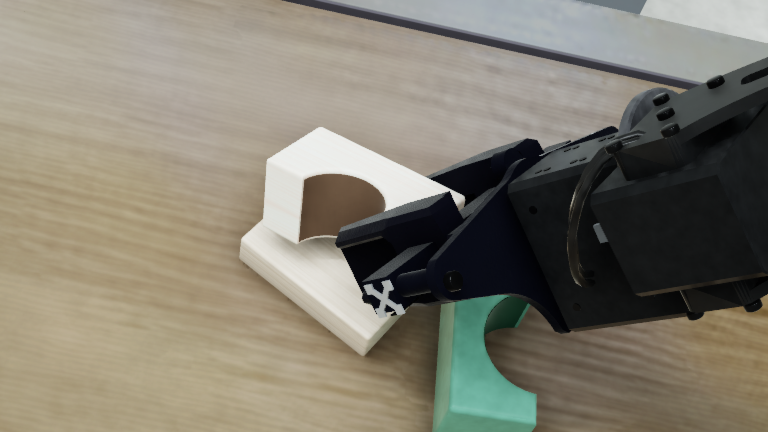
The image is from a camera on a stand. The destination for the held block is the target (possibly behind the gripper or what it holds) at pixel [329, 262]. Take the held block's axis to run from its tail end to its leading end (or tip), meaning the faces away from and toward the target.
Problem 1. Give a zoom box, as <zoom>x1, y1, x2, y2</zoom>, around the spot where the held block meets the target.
<zoom>130, 72, 490, 432</zoom>
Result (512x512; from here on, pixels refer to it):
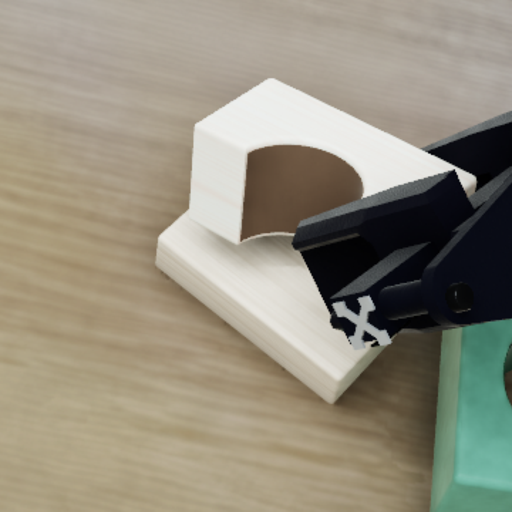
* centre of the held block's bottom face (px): (323, 247)
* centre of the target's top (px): (283, 271)
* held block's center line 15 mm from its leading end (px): (330, 196)
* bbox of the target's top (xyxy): [155, 168, 410, 382]
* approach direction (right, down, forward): [-0.17, 0.55, 0.82]
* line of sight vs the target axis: 32°
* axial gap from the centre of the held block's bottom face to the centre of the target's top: 12.9 mm
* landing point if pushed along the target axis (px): (316, 275)
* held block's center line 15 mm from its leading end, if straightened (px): (333, 212)
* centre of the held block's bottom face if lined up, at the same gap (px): (290, 243)
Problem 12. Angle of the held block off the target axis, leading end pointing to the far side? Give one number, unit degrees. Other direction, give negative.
-18
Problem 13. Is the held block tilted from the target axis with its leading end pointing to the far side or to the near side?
near side
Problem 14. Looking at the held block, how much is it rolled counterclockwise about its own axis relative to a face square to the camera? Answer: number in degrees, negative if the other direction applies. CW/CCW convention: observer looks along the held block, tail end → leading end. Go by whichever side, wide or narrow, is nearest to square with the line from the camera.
-31
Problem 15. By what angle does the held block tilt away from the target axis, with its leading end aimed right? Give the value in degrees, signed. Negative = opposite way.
6
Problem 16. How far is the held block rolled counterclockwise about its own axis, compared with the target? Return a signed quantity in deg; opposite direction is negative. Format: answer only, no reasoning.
0
